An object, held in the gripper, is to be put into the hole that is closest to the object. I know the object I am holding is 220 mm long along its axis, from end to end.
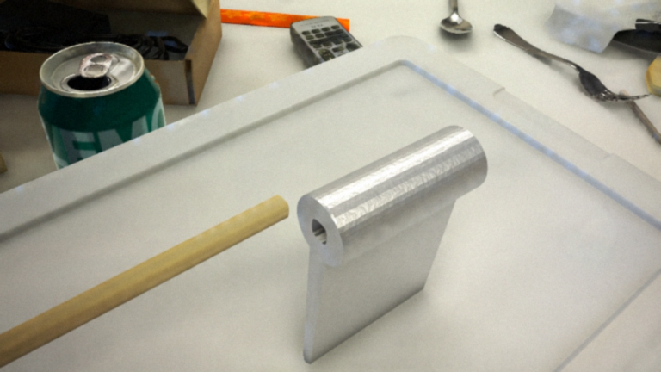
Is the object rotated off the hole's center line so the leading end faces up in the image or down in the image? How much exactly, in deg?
Up, 1°

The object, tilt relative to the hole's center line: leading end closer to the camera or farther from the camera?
Farther

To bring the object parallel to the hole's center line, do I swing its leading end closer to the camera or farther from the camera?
Closer
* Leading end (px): [283, 205]
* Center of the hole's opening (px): [319, 231]
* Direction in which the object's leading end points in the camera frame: [0.76, -0.40, 0.51]
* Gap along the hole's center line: 6.1 mm
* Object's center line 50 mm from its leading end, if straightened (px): [70, 307]
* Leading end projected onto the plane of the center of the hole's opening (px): [304, 195]
